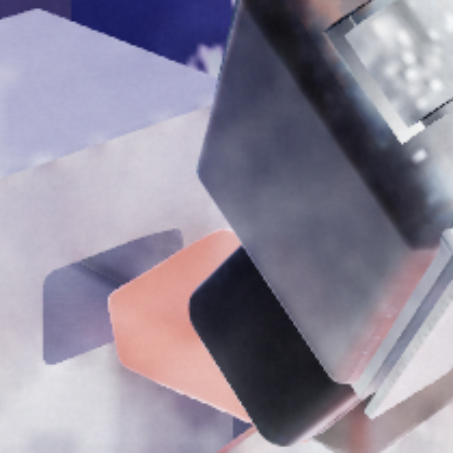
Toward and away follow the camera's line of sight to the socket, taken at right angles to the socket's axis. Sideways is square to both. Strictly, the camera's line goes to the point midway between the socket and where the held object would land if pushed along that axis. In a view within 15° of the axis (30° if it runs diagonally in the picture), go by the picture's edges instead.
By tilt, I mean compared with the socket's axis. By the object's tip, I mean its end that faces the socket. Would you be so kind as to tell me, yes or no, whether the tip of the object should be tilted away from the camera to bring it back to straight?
No

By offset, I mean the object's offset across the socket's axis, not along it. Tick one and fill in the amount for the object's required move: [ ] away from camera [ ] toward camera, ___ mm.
Toward camera, 8 mm

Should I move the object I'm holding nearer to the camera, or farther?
I should move it nearer.

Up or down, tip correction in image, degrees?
Up 3°

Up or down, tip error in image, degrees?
Down 3°

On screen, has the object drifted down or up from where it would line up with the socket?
Up

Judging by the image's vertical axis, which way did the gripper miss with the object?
Up

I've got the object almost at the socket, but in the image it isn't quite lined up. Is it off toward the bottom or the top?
top

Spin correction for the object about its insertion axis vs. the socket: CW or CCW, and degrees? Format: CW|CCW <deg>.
CW 10
